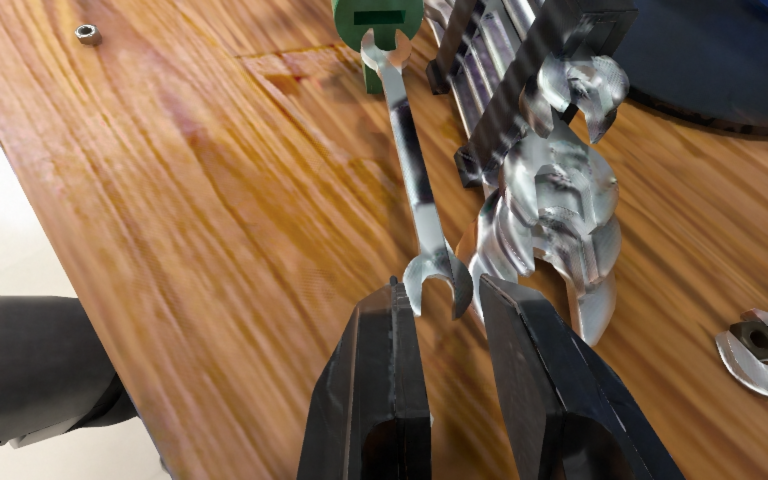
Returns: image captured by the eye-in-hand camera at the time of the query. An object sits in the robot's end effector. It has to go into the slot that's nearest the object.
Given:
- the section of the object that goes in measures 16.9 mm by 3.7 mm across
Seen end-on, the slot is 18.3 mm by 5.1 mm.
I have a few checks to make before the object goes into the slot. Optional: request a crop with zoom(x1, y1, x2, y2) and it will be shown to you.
zoom(240, 0, 450, 210)
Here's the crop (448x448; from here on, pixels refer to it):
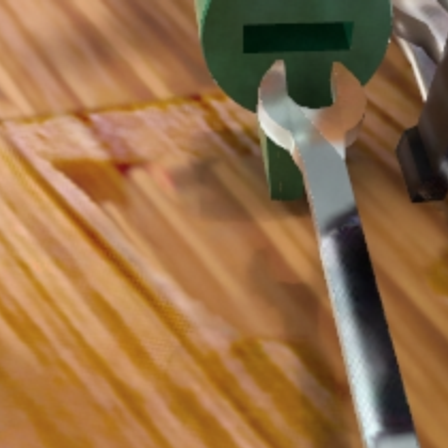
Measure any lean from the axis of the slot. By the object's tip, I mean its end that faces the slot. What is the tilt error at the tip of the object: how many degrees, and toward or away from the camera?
6° toward the camera
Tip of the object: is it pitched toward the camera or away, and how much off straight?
Toward, 6°
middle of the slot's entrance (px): (298, 37)
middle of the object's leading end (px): (304, 68)
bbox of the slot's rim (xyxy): [242, 21, 353, 53]
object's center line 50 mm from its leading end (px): (362, 332)
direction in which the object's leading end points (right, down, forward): [-0.17, -0.92, 0.35]
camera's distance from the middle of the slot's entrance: 16.4 cm
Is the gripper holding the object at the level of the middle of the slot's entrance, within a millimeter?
no
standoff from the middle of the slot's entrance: 0.79 cm
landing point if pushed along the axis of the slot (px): (297, 37)
